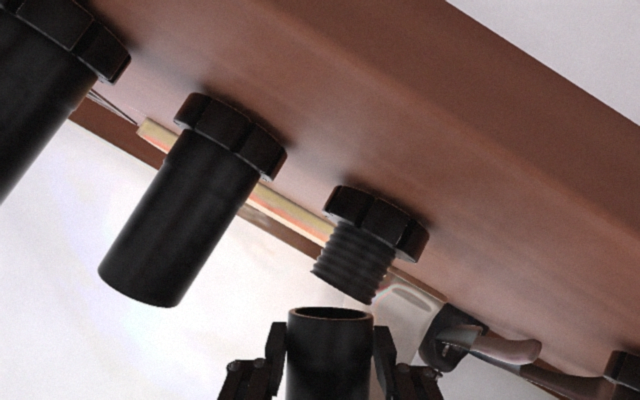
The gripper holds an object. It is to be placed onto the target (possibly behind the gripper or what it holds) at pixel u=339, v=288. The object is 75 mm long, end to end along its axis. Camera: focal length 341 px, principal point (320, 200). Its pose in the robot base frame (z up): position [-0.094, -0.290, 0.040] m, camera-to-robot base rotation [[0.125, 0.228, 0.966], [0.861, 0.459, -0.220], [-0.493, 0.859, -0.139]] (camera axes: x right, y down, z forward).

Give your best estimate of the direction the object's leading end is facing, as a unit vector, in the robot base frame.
[-0.05, -0.44, -0.89]
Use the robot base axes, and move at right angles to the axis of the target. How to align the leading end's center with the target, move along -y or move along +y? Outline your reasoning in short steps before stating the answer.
Move right ≈ -2.0 mm, along [0.05, 1.00, 0.00]
Move farther from the camera ≈ 0.4 mm, along [1.00, -0.05, 0.00]
y: -2.0 × 1.0 + 0.4 × -0.05 = -2.0 mm
=> -y
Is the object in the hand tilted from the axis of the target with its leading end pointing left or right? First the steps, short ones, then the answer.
Leading end at (330, 312)
30 mm back along its center line: (328, 375)
If it were straight, that would be at (301, 367)
The difference has a component of 27.9 px right
At about 2.08 px/mm, that's 27.9 / 2.08 = 13.4 mm
Its tail end leans asin(13.4 / 30) = 27° that way, so its leading end points left
=> left
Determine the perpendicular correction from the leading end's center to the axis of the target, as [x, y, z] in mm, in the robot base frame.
[0.3, -2.0, 0.0]
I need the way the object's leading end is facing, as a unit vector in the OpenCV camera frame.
[0.05, -0.98, 0.17]
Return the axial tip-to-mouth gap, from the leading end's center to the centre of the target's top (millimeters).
12.6
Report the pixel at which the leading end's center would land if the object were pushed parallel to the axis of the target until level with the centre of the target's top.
(342, 290)
